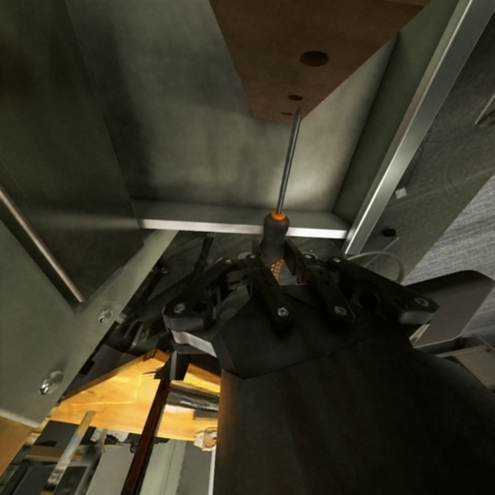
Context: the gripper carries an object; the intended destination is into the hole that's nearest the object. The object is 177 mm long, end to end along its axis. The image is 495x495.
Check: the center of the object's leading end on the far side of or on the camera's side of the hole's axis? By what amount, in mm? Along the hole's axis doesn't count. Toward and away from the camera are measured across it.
Far side, 2.7 mm

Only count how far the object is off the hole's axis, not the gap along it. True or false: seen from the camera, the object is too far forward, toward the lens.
False

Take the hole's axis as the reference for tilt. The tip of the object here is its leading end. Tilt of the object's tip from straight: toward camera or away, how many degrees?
Toward, 11°

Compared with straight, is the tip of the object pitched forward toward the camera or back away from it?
The tip is pitched forward toward the camera.

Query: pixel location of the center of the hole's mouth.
[294, 98]

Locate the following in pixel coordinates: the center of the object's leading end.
[300, 105]

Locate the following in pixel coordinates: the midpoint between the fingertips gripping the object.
[270, 248]

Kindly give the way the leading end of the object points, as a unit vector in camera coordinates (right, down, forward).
[0.05, -0.73, -0.68]

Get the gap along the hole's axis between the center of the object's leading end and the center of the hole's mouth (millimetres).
2.3 mm

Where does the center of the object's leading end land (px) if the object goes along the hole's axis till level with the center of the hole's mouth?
[301, 100]

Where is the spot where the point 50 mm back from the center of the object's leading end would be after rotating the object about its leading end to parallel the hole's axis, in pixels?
[278, 195]

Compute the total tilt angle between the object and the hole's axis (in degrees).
12°
